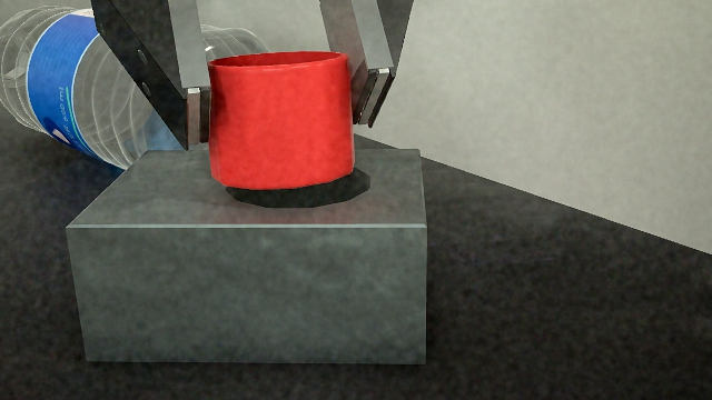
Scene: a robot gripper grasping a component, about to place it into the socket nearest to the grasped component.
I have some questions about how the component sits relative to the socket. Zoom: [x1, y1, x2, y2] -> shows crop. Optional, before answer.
[110, 0, 470, 360]
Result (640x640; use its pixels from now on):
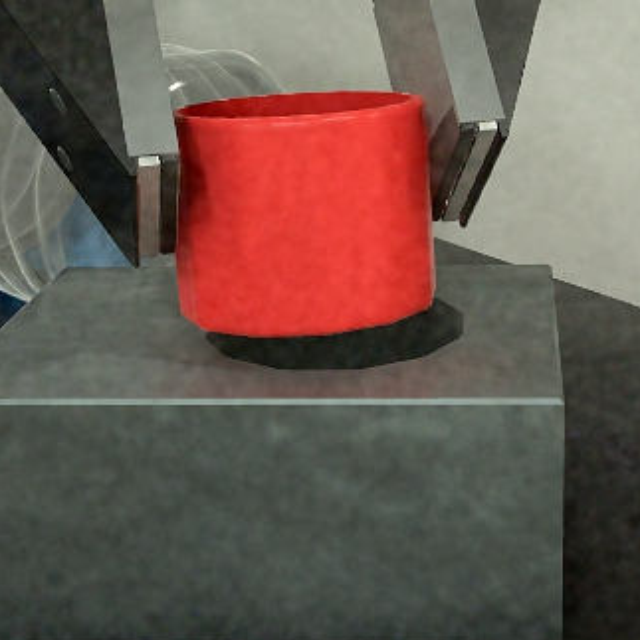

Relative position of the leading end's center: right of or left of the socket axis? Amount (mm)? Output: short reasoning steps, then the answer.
Leading end at (310, 307), socket at (336, 325)
Gap along the axis ≈ 3.2 mm
Pushed straight in, it lands at (311, 328)
Its miss has a component of 25.3 px left
Scale that way ≈ 7.05 px/mm
Offset = 25.3 / 7.05 = 3.6 mm
=> left, 3.6 mm

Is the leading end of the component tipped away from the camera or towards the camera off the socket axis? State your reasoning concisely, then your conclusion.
Leading end at (310, 307)
20 mm back along its center line: (299, 166)
If it were straight, that would be at (302, 168)
The difference has a component of 2.0 px away from the camera
At about 1.57 px/mm, that's 2.0 / 1.57 = 1.3 mm
Its back end leans asin(1.3 / 20) = 4° that way, so its leading end points towards the camera
=> towards

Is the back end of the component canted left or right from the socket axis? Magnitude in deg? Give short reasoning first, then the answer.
Leading end at (310, 307)
20 mm back along its center line: (299, 166)
If it were straight, that would be at (302, 168)
The difference has a component of 3.9 px left
At about 7.35 px/mm, that's 3.9 / 7.35 = 0.5 mm
Its back end leans asin(0.5 / 20) = 1° that way, so its leading end points right
=> left, 1°

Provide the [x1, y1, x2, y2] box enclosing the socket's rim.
[205, 287, 464, 370]

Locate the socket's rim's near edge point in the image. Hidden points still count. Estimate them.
(340, 370)

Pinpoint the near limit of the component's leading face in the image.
(310, 341)

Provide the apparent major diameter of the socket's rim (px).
258 px

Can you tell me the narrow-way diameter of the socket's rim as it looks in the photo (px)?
82 px

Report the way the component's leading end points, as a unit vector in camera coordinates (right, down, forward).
[0.05, 0.96, 0.29]

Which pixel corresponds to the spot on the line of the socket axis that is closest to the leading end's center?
(335, 304)
